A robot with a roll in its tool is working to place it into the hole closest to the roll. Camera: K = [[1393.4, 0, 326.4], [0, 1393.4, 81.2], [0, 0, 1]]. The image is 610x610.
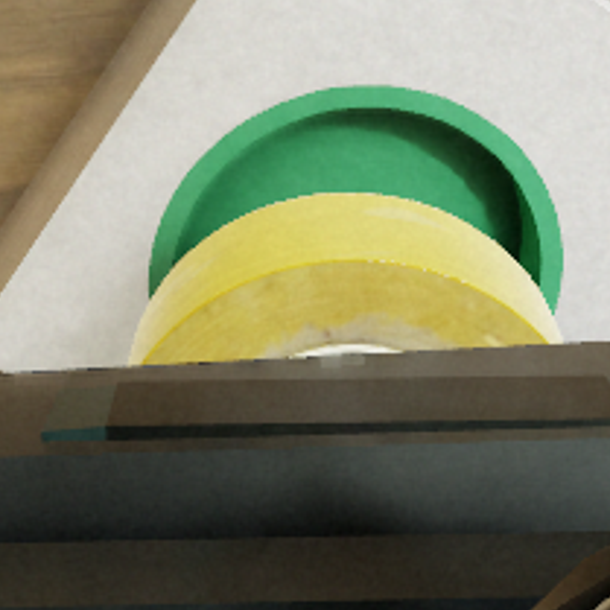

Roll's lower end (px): (347, 392)
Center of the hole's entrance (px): (359, 280)
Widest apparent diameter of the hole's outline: 373 px
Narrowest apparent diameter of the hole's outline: 328 px
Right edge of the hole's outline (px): (537, 227)
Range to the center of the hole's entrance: 21.0 cm
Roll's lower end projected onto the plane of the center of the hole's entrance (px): (315, 268)

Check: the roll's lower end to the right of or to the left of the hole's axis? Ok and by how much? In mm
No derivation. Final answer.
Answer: 5.8 mm left

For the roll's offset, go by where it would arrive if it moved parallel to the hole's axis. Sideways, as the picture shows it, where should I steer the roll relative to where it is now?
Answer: Further right

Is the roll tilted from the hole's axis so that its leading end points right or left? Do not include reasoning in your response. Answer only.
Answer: Right

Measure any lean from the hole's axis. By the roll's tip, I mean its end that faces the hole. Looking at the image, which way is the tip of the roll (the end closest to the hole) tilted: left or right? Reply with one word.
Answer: right

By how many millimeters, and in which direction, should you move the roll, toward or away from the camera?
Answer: 4.1 mm away from the camera

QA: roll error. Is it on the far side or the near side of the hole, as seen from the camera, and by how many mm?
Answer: Near side, 4.1 mm
